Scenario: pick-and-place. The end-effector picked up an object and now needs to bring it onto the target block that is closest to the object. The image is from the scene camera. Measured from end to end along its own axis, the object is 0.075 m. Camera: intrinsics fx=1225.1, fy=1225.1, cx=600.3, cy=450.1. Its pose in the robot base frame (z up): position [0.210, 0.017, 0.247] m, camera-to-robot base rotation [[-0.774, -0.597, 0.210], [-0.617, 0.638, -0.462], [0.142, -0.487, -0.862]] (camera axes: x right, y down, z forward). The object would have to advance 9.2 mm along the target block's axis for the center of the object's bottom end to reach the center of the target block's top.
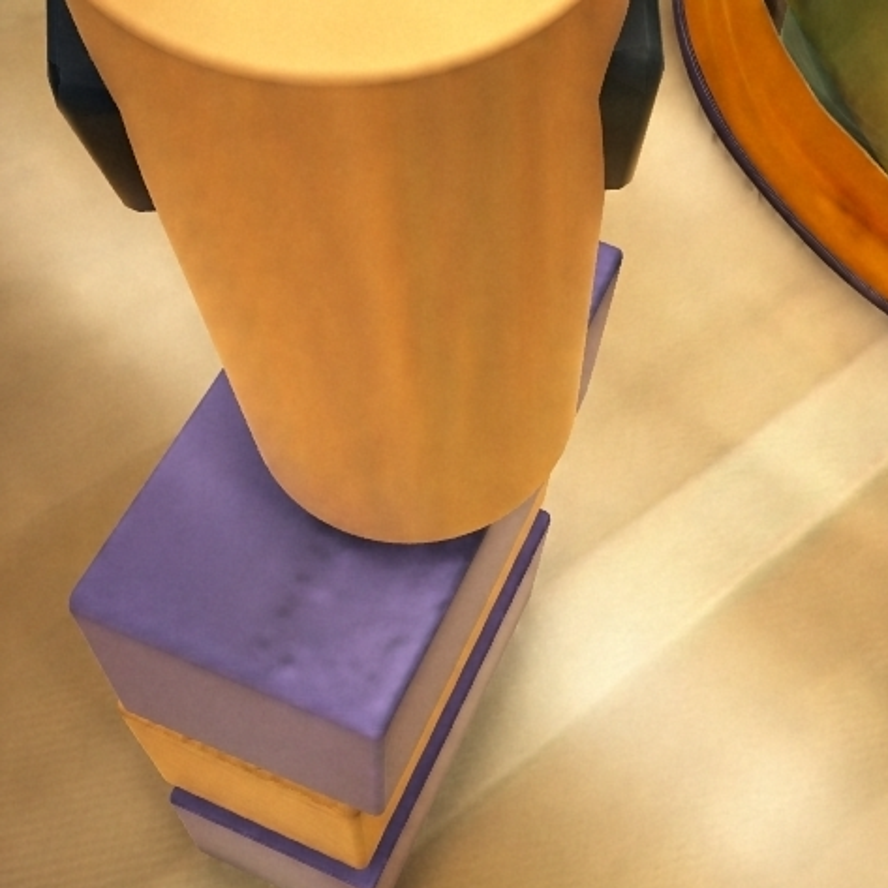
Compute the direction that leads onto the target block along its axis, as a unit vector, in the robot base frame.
[0.00, 0.00, -1.00]

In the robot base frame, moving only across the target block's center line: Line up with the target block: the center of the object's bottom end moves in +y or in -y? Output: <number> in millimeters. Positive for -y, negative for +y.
-0.4

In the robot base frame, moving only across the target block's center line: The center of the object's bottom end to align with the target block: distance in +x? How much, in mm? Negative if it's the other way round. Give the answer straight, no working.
6.1

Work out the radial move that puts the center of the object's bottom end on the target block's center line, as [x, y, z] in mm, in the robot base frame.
[6.1, 0.4, 0.0]

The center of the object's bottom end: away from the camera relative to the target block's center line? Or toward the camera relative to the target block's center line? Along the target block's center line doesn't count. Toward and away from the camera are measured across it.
Toward

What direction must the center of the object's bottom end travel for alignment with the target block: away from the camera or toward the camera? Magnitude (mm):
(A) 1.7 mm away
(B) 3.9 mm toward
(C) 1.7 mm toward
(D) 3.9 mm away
D

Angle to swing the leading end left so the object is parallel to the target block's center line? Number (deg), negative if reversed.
4

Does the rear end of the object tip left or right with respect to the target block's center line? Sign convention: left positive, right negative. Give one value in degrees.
4

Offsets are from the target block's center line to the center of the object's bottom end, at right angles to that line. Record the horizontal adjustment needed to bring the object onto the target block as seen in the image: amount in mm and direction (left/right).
4.7 mm left

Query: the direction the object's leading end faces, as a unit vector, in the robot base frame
[0.01, -0.11, -0.99]

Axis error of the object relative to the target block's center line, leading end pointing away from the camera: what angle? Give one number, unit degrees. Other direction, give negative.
5

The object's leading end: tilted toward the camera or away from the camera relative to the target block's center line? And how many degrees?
Away, 5°
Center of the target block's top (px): [376, 402]
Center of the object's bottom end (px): [416, 390]
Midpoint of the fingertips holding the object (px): [375, 161]
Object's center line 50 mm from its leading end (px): [378, 107]
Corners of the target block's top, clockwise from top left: [370, 143], [628, 246], [385, 740], [59, 600]
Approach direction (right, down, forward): [-0.14, 0.49, 0.86]
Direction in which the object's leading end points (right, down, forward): [-0.08, 0.41, 0.91]
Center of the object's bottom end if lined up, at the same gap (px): [375, 362]
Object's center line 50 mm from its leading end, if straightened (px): [423, 67]
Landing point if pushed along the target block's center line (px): [415, 429]
